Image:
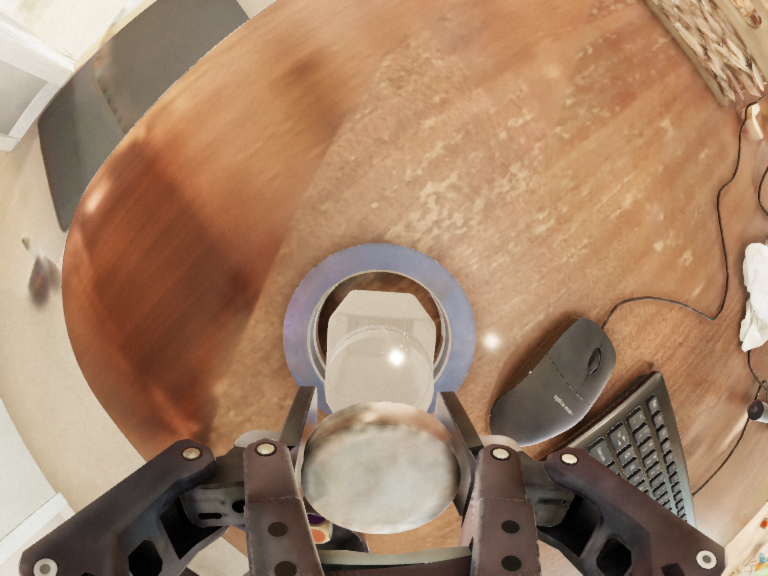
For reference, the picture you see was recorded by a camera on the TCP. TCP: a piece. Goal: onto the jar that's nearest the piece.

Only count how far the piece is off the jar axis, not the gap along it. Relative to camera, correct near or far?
Near
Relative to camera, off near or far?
Far
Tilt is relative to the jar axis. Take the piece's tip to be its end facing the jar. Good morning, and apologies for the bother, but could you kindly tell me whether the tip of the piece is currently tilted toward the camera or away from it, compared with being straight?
Toward
